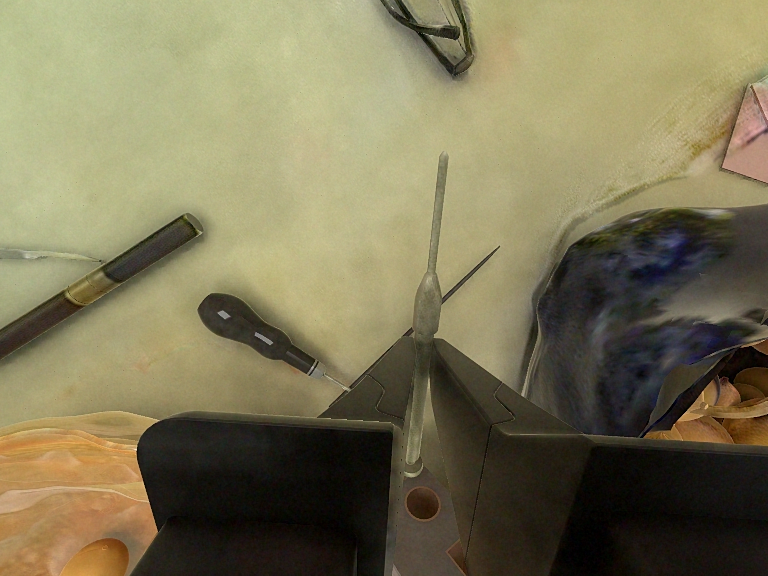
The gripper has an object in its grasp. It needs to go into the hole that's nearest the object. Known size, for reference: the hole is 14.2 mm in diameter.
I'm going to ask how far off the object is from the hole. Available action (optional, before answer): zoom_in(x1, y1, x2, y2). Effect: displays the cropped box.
zoom_in(320, 360, 520, 560)
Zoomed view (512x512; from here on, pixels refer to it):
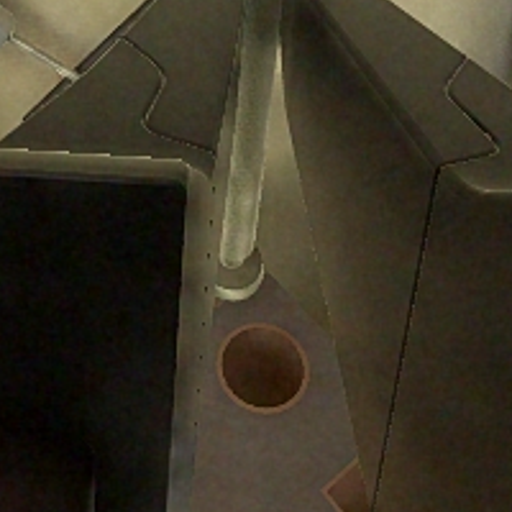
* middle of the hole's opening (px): [262, 365]
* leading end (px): [229, 275]
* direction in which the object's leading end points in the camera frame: [-0.03, 0.90, 0.44]
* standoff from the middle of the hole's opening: 21.7 mm
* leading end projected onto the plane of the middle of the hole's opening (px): [230, 370]

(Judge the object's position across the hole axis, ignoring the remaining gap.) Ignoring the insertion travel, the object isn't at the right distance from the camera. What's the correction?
Move it farther from the camera.

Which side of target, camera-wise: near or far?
Near.

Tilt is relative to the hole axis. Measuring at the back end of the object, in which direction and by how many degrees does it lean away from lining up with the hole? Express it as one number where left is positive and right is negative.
-5°

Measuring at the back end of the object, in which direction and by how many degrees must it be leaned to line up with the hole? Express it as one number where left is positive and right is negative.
+5°

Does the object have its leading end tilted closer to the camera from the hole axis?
no
